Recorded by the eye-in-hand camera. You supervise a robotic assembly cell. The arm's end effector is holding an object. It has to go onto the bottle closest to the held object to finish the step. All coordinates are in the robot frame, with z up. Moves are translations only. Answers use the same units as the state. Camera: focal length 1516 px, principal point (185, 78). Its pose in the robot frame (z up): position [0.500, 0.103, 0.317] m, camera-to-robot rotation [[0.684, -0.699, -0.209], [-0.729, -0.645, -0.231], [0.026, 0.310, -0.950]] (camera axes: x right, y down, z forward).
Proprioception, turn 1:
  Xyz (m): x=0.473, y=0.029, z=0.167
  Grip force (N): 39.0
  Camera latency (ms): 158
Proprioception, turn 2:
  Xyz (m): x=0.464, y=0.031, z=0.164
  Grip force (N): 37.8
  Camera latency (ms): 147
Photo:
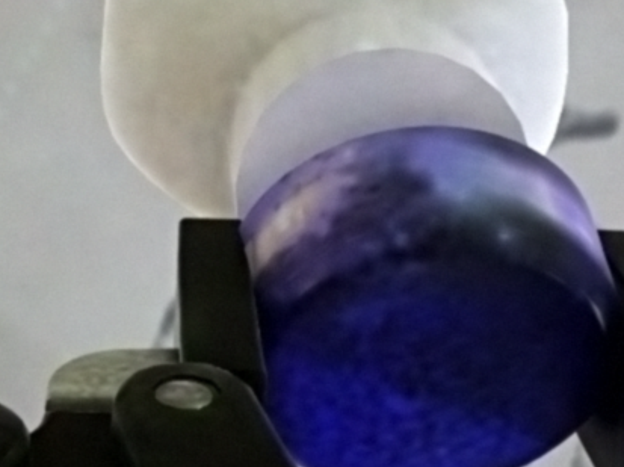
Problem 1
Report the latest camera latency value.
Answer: 147 ms
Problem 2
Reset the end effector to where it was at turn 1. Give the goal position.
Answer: x=0.473, y=0.029, z=0.167
